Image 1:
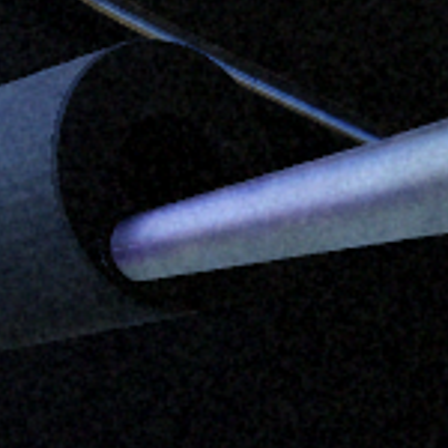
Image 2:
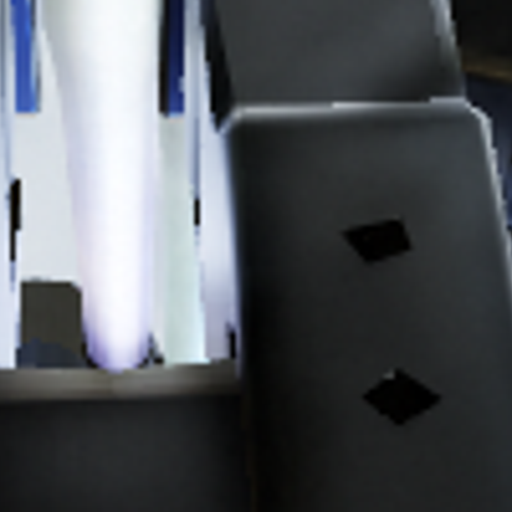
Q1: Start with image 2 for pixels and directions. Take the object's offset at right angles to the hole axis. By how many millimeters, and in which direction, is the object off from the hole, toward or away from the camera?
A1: 3.8 mm away from the camera
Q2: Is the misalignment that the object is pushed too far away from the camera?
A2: Yes
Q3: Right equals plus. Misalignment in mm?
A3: 6.7 mm
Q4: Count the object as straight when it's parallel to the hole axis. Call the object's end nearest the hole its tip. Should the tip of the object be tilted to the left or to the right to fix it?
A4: The tip should be tilted to the left.
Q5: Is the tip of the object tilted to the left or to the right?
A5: The tip is tilted to the right.
